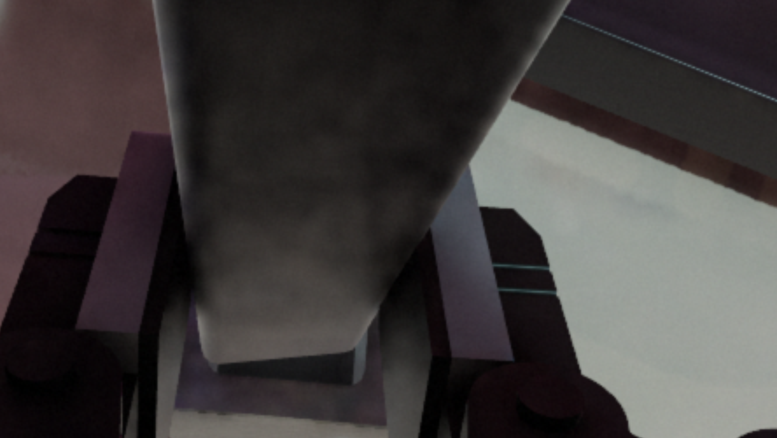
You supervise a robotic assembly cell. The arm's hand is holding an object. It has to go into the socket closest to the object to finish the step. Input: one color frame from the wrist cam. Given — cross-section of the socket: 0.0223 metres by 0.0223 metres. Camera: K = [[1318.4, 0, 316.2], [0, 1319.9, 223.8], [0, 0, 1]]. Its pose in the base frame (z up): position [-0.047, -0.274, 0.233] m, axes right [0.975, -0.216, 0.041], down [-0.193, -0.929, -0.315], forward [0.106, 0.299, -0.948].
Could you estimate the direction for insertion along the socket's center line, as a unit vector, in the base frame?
[0.00, 0.00, -1.00]
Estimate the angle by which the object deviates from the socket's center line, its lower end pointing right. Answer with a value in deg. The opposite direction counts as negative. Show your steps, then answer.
Lower end at (274, 280)
50 mm back along its center line: (291, 180)
If it were straight, that would be at (280, 143)
The difference has a component of 11.6 px right
At about 10.04 px/mm, that's 11.6 / 10.04 = 1.2 mm
Its upper end leans asin(1.2 / 50) = 1° that way, so its lower end points left
Answer: -1
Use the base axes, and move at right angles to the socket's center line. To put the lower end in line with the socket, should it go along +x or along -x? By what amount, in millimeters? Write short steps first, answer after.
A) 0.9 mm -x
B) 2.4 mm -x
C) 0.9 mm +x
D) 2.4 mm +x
Move right ≈ 2.5 mm, along [0.98, -0.22, 0.00]
Move toward the bottom of the picture ≈ 0.4 mm, along [-0.22, -0.98, 0.00]
x: 2.5 × 0.98 + 0.4 × -0.22 = 2.4 mm
Answer: D
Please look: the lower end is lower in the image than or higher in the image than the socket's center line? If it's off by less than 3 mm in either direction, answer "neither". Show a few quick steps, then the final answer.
Lower end at (274, 280), socket at (291, 303)
Gap along the axis ≈ 10.3 mm
Pushed straight in, it lands at (274, 300)
Its miss has a component of 2.7 px toward the top of the picture
Scale that way ≈ 6.76 px/mm
Offset = 2.7 / 6.76 = 0.4 mm
Answer: neither
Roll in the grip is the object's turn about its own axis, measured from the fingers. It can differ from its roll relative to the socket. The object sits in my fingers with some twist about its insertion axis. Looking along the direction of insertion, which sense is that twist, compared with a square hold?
Counterclockwise
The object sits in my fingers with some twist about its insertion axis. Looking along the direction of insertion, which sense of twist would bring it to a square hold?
Clockwise
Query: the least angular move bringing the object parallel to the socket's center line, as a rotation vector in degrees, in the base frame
[-5, 0, 0]
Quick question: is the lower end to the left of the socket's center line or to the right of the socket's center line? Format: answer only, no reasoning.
left
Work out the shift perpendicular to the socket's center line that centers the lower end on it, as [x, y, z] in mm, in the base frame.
[2.4, -0.9, 0.0]
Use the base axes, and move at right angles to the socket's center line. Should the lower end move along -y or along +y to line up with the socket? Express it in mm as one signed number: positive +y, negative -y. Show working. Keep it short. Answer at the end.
Move right ≈ 2.5 mm, along [0.98, -0.22, 0.00]
Move toward the bottom of the picture ≈ 0.4 mm, along [-0.22, -0.98, 0.00]
y: 2.5 × -0.22 + 0.4 × -0.98 = -0.9 mm
Answer: -0.9
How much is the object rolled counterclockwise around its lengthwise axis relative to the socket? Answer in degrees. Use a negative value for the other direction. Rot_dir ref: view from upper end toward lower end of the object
11
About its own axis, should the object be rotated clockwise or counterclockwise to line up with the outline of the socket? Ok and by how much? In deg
11° clockwise
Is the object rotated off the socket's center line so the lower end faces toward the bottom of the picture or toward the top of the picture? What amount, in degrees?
4° up
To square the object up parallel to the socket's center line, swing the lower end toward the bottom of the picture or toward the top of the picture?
down
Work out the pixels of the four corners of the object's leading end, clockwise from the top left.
(190, 211), (344, 198), (360, 351), (202, 365)
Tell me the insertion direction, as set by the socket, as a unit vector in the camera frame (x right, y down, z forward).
[-0.04, 0.31, 0.95]
